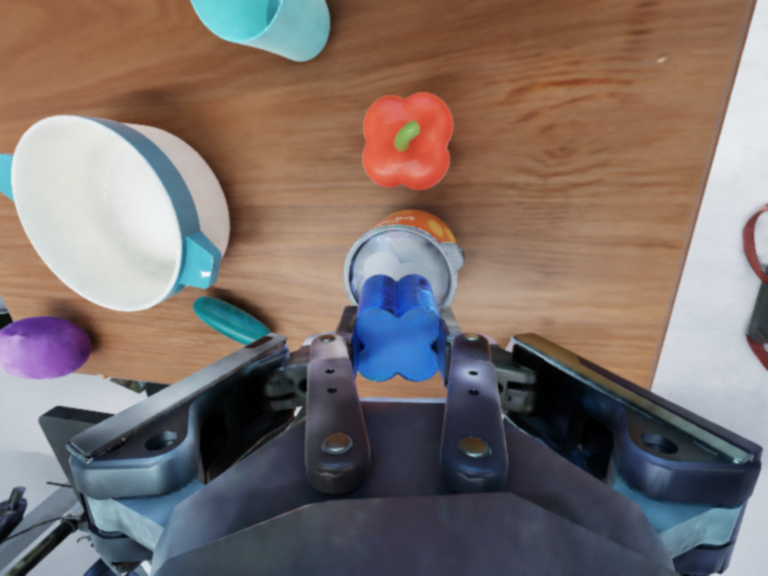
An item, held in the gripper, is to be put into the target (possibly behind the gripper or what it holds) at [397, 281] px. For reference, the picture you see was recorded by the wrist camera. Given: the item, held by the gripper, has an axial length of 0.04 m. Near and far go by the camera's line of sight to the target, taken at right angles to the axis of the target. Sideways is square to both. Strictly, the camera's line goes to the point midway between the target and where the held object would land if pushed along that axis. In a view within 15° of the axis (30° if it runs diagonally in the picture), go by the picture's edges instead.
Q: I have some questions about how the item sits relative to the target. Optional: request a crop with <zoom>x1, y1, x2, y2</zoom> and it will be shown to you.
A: <zoom>300, 130, 550, 380</zoom>
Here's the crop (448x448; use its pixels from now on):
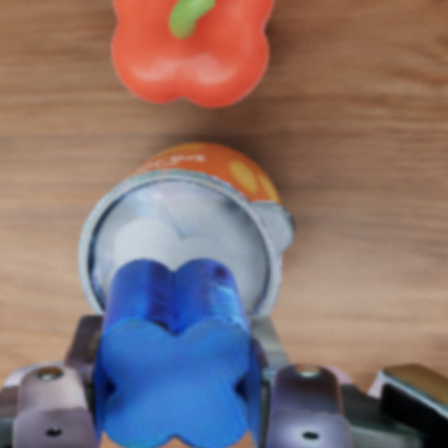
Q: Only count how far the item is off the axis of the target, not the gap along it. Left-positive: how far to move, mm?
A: 5 mm
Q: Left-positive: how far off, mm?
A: -5 mm
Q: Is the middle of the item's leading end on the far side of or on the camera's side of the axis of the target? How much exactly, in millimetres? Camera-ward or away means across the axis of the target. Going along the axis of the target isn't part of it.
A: Far side, 7 mm
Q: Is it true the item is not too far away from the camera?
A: No
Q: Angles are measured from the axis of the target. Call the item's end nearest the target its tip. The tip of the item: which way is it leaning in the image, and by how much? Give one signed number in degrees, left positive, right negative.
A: 11°
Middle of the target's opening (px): [175, 272]
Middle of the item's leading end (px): [172, 316]
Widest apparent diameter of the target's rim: 184 px
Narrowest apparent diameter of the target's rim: 168 px
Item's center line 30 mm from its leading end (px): [174, 367]
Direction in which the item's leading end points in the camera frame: [0.02, -0.38, 0.92]
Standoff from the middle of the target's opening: 15 mm
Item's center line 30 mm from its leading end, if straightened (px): [150, 364]
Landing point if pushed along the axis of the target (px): [181, 296]
